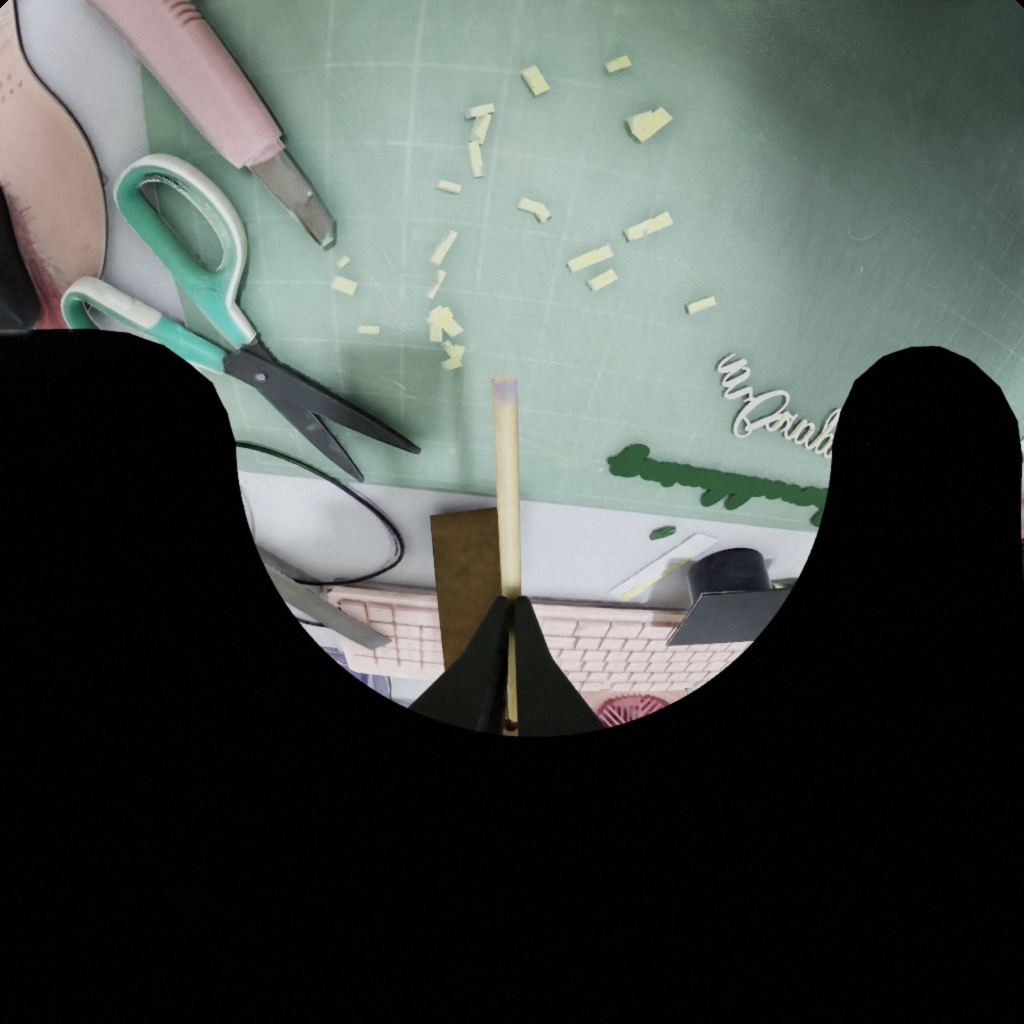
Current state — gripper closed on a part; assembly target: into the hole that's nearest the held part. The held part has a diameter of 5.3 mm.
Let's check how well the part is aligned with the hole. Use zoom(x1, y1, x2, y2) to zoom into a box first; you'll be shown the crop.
zoom(470, 660, 570, 760)
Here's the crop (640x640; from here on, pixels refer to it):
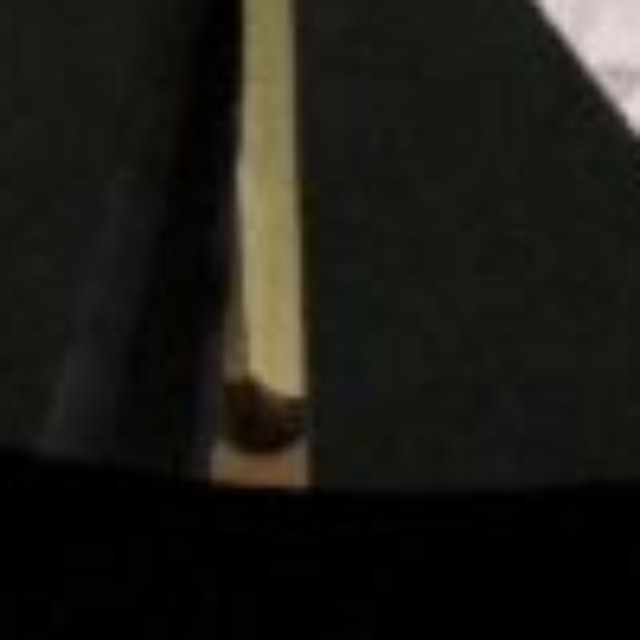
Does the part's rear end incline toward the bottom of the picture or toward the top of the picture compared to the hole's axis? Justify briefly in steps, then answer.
Leading end at [295, 361]
30 mm back along its center line: [284, 60]
If it were straight, that would be at [299, 225]
The difference has a component of 173.7 px toward the top of the picture
At about 18.73 px/mm, that's 173.7 / 18.73 = 9.3 mm
Its rear end leans asin(9.3 / 30) = 18° that way, so its leading end points toward the bottom of the picture
=> Up
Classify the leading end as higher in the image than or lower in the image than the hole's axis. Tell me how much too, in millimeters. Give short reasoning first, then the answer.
Leading end at [295, 361], hole at [260, 405]
Gap along the axis ≈ 20.0 mm
Pushed straight in, it lands at [294, 431]
Its miss has a component of 26.4 px toward the bottom of the picture
Scale that way ≈ 14.86 px/mm
Offset = 26.4 / 14.86 = 1.8 mm
=> 1.8 mm lower
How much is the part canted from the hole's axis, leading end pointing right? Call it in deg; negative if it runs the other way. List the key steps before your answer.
Leading end at [295, 361]
30 mm back along its center line: [284, 60]
If it were straight, that would be at [299, 225]
The difference has a component of 13.7 px left
At about 20.0 px/mm, that's 13.7 / 20.0 = 0.7 mm
Its rear end leans asin(0.7 / 30) = 1° that way, so its leading end points right
=> 1
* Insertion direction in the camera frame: [0.00, 0.60, 0.80]
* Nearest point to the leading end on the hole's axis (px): [259, 332]
